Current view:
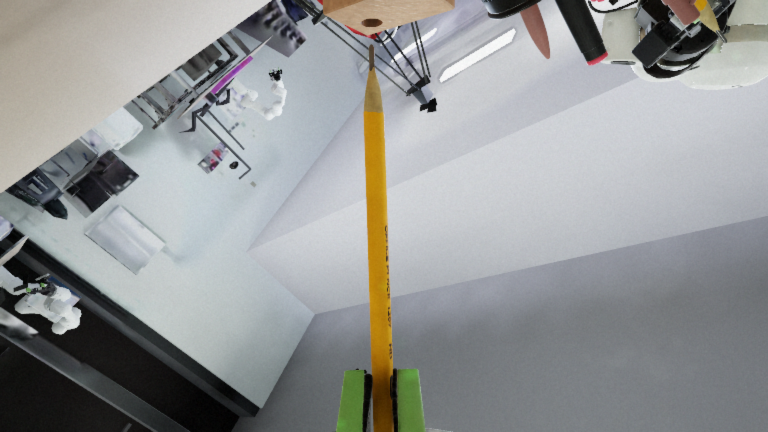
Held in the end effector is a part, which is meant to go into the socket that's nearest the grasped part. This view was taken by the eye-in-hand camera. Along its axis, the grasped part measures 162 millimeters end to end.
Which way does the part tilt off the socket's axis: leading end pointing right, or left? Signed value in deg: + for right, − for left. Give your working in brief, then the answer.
Leading end at [371, 44]
50 mm back along its center line: [375, 179]
If it were straight, that would be at [376, 181]
The difference has a component of 0.2 px left
At about 2.76 px/mm, that's 0.2 / 2.76 = 0.1 mm
Its back end leans asin(0.1 / 50) = 0° that way
Answer: 0
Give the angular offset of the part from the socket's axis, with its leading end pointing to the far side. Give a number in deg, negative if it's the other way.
6
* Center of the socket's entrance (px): [371, 22]
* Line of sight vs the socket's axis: 68°
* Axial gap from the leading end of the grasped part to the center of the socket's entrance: 8.5 mm
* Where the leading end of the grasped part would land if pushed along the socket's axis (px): [370, 21]
